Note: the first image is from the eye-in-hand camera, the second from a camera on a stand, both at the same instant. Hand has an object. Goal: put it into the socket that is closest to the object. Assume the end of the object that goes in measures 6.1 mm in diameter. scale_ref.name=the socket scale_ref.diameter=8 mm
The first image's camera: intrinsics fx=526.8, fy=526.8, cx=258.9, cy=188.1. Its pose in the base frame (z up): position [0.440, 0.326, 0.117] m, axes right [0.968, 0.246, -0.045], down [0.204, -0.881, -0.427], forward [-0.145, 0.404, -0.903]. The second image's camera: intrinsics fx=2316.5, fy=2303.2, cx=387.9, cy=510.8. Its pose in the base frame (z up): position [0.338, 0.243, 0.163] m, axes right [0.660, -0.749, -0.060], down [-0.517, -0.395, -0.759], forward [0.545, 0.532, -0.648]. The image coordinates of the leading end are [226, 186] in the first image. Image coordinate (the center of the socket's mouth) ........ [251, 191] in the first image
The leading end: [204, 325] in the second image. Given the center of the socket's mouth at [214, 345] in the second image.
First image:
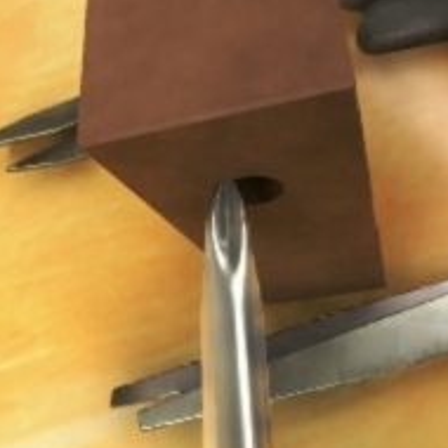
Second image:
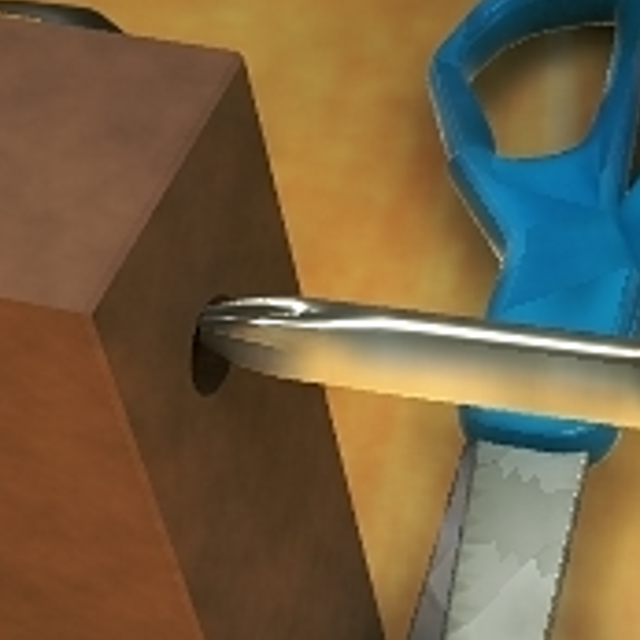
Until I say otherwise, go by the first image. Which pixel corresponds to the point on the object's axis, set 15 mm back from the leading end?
[231, 319]
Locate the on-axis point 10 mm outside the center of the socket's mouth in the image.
[258, 272]
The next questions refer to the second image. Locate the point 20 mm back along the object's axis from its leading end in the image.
[456, 360]
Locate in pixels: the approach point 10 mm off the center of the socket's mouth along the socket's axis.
[336, 369]
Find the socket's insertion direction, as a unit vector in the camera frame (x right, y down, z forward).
[-0.92, -0.20, 0.32]
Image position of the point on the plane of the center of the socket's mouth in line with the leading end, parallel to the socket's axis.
[192, 322]
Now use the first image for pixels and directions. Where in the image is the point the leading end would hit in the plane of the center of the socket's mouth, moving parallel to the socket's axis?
[225, 178]
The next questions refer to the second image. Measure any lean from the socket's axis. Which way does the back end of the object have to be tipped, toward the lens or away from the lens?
Away from the lens
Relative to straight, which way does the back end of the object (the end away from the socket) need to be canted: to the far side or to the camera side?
Far side
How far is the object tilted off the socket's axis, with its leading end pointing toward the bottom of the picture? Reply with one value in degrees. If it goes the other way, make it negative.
2.7
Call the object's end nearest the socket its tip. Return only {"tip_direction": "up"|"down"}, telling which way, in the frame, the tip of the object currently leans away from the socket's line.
{"tip_direction": "down"}
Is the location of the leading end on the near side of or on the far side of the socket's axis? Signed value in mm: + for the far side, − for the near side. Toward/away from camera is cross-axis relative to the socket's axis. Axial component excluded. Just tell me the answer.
-5
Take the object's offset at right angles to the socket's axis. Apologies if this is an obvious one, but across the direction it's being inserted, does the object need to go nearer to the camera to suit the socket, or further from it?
further
